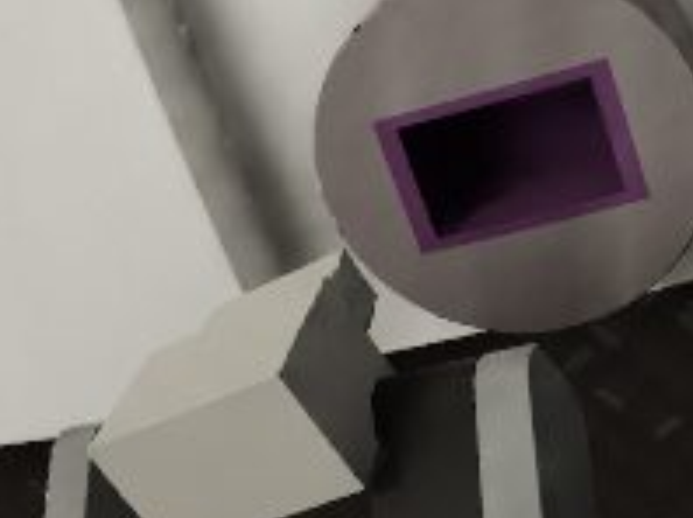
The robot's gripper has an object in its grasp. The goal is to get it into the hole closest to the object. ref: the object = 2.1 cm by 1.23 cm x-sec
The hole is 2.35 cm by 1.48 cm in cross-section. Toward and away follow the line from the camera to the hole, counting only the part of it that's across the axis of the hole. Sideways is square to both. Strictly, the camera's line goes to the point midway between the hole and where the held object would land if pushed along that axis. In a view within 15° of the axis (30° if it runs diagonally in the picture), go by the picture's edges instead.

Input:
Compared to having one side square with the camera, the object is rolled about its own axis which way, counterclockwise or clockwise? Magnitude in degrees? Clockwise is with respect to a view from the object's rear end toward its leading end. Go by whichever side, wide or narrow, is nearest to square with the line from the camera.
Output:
Clockwise, 33.6°
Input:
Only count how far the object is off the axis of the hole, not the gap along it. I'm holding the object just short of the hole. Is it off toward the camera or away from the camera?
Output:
It's off away from the camera.
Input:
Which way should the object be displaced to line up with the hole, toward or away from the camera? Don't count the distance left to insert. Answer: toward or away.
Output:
toward
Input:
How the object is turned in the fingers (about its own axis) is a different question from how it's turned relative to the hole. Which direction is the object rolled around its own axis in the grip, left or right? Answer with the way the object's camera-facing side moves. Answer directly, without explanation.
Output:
Left
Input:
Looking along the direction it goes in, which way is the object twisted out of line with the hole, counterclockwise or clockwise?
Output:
It's twisted 12.0° counterclockwise out of line.
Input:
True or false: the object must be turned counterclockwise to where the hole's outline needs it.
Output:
False
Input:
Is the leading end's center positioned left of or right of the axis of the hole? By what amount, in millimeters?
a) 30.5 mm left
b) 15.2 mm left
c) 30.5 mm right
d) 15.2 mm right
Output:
b
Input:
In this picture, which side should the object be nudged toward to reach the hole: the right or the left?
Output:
It should be nudged toward the right.
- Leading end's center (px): (299,311)
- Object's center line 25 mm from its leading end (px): (222,465)
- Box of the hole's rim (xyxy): [396, 76, 626, 238]
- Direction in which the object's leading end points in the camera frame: [0.13, -0.28, 0.95]
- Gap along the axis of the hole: 26.8 mm
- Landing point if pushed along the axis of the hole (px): (357,199)
